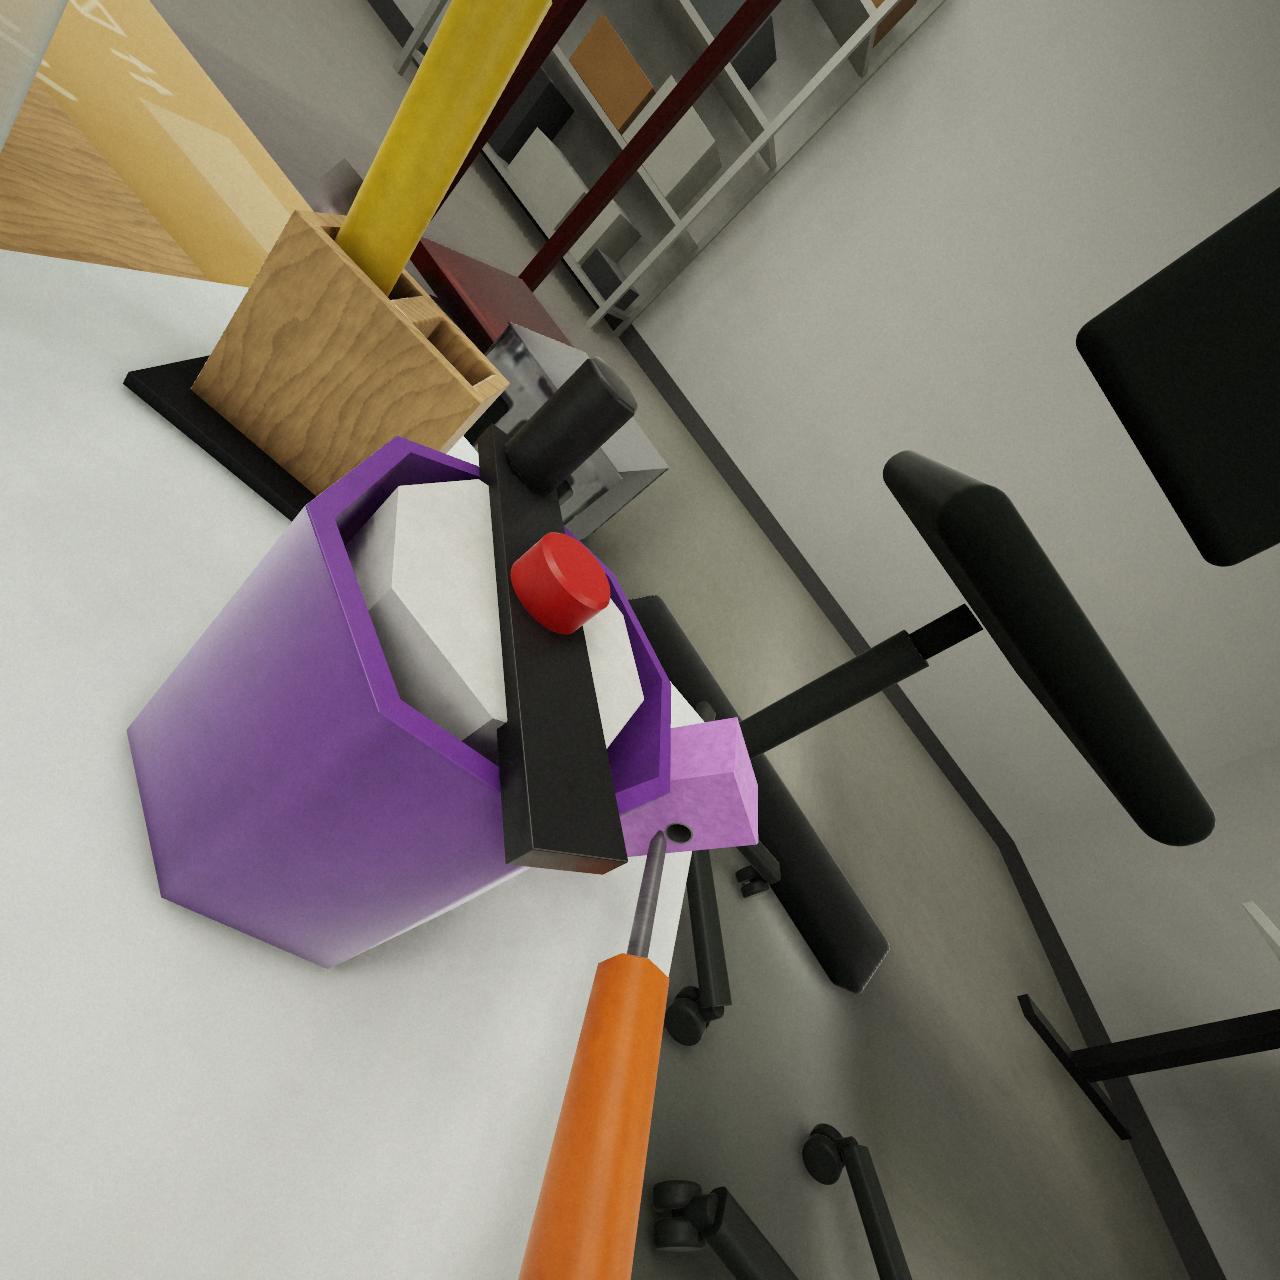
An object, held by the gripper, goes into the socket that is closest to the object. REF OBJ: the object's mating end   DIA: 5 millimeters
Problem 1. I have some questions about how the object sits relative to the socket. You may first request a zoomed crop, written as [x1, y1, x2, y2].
[600, 790, 730, 920]
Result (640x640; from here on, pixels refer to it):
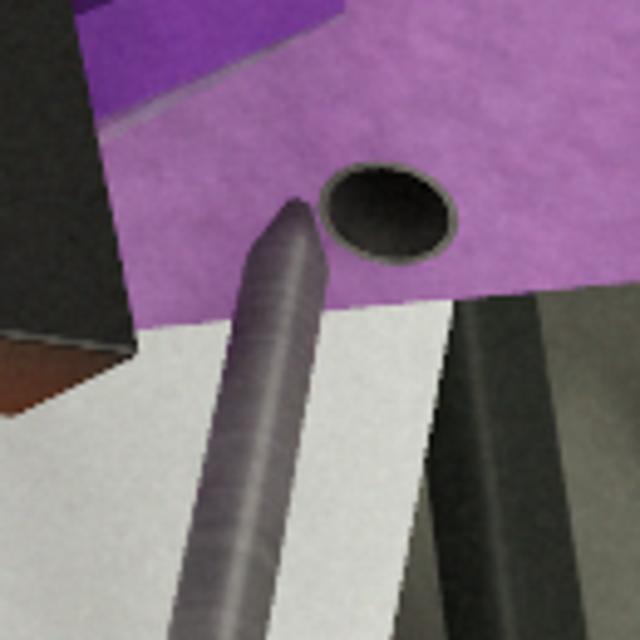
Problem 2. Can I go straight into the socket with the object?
Not yet. Tilt the object's rear end 2.6 deg further from the camera, pivoting on its leading end. Move the object 5.3 mm to the right and 1.7 mm further from the camera. Then push it straight in.
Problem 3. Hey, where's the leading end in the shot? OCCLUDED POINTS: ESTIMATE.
(298, 206)
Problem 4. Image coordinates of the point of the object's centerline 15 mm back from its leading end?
(261, 402)
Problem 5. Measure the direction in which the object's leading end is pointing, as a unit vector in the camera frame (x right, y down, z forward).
[0.17, -0.42, 0.89]
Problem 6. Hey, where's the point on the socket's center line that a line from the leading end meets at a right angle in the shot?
(382, 245)
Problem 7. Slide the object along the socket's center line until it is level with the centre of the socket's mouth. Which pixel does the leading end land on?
(304, 175)
